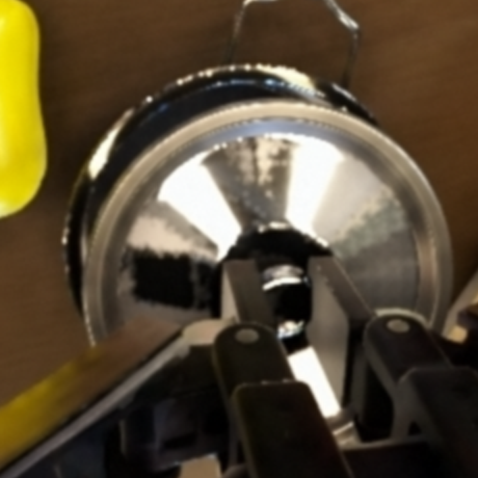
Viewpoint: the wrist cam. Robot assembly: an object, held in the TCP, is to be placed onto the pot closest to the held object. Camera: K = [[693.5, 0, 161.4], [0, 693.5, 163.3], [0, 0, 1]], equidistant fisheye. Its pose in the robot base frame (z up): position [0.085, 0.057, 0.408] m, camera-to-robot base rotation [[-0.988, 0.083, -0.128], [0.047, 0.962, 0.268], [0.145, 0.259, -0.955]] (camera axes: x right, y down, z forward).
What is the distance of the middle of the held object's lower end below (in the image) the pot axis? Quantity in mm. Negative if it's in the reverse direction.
6.4
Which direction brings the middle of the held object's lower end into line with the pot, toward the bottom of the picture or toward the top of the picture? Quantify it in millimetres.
up, 6.4 mm
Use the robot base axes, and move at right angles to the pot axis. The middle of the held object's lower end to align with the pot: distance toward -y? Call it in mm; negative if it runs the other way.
6.5
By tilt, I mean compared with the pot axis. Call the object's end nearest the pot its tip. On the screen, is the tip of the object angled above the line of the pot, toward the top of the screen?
No
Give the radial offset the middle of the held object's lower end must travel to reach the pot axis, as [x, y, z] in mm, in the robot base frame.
[3.2, -6.5, 0.0]
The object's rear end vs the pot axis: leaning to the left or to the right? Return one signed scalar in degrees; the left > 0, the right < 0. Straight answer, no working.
7
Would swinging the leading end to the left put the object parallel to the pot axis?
yes
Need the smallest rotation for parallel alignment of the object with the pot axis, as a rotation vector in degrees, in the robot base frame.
[-11, -7, 0]
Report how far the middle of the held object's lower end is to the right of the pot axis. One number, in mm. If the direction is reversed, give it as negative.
3.5
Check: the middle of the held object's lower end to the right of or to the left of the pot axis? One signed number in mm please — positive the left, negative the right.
-3.5
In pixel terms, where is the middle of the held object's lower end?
(274, 290)
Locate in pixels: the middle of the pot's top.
(247, 247)
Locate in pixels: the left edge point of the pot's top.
(62, 257)
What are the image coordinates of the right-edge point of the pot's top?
(410, 234)
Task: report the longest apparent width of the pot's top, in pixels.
359 px
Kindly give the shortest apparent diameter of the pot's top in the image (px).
321 px
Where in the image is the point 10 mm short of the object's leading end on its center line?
(281, 300)
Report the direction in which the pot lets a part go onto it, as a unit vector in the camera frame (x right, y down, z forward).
[-0.15, -0.26, 0.95]
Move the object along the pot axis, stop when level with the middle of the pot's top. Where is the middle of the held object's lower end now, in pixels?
(258, 267)
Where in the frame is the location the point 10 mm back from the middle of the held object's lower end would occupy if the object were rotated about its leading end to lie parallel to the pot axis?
(285, 307)
